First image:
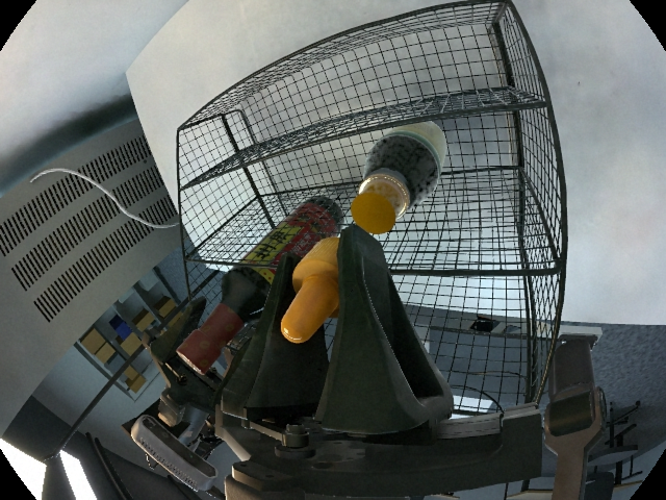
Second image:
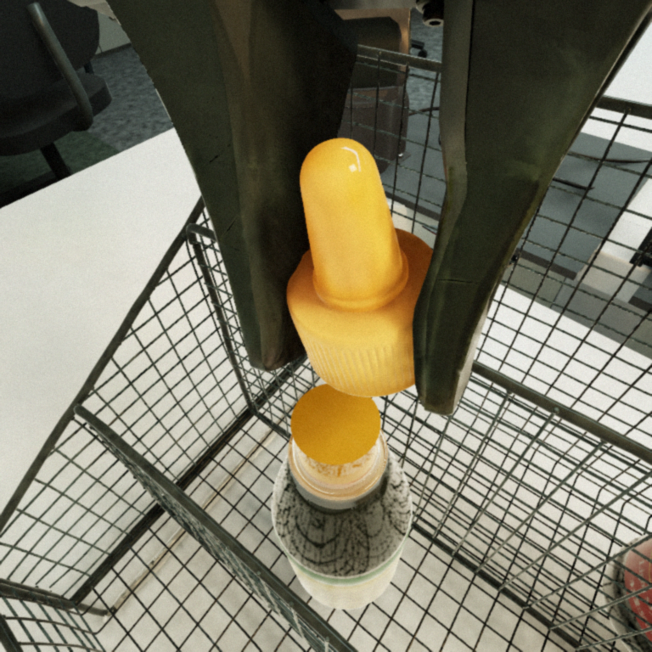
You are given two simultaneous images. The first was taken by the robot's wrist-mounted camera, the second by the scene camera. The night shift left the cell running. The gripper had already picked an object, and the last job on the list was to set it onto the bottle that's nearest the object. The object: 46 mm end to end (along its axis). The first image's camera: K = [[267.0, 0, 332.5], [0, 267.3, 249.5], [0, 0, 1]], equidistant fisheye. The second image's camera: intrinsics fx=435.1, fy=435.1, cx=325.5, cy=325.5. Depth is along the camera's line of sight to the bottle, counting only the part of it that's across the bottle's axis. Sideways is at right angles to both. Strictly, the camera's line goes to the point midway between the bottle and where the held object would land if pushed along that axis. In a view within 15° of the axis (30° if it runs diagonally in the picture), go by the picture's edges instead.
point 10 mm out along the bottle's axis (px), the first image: (366, 223)
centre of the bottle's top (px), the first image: (372, 214)
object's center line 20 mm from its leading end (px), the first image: (322, 292)
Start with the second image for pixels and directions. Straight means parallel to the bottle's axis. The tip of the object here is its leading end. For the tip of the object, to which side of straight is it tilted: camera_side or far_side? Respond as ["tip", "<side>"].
["tip", "far_side"]
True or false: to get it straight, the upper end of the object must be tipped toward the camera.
False
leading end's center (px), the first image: (340, 267)
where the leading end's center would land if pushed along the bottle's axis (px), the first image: (366, 228)
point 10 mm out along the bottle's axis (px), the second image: (334, 402)
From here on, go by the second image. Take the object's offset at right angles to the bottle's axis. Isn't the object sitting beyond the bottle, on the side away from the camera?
Yes
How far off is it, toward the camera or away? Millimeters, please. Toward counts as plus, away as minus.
-3 mm
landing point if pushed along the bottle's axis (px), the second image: (369, 410)
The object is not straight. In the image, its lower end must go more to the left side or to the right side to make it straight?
left
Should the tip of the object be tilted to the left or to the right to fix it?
The tip should be tilted to the left.
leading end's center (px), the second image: (374, 335)
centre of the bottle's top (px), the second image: (335, 420)
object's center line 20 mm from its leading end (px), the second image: (360, 274)
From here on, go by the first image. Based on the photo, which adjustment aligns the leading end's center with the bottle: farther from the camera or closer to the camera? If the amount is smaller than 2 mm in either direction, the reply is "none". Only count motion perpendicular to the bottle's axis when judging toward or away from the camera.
closer
